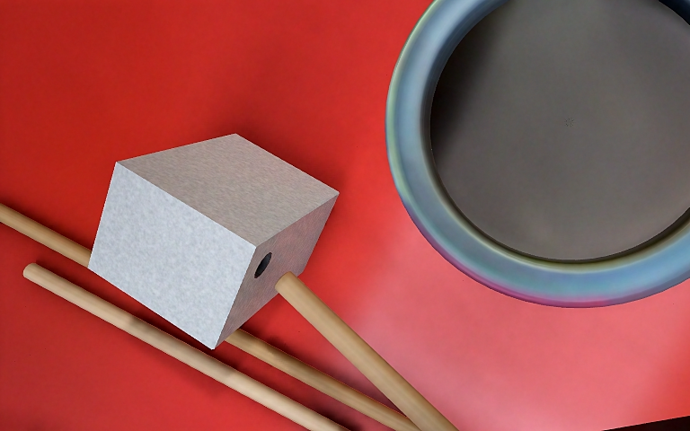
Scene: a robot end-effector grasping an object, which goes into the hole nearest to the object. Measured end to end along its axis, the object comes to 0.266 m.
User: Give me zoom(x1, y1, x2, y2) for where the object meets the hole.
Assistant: zoom(230, 180, 400, 350)
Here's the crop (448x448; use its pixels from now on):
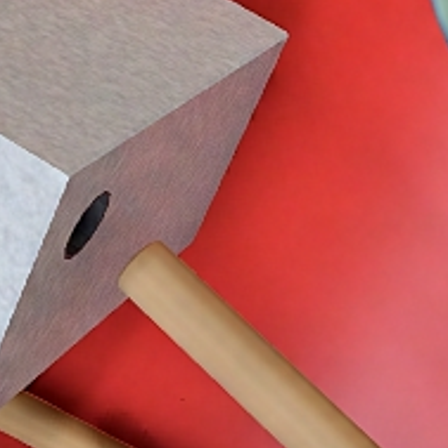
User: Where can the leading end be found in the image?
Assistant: (137, 261)
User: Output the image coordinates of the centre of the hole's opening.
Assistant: (87, 225)
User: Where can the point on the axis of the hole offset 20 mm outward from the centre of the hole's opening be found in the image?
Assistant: (249, 323)
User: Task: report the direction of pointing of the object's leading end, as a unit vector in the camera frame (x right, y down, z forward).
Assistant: [-0.73, -0.64, 0.24]
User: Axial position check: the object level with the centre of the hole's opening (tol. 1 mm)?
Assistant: no
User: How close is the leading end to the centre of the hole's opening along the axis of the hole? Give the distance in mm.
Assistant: 5.6 mm
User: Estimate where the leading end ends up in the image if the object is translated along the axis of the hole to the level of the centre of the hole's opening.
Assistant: (94, 235)
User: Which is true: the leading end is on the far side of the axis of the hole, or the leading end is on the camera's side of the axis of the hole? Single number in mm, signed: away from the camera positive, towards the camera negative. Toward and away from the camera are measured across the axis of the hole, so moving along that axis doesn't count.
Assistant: 4.6
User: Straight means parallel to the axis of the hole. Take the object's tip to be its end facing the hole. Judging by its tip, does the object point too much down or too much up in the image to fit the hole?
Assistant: up
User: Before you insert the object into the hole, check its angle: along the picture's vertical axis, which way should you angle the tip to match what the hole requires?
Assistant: Down
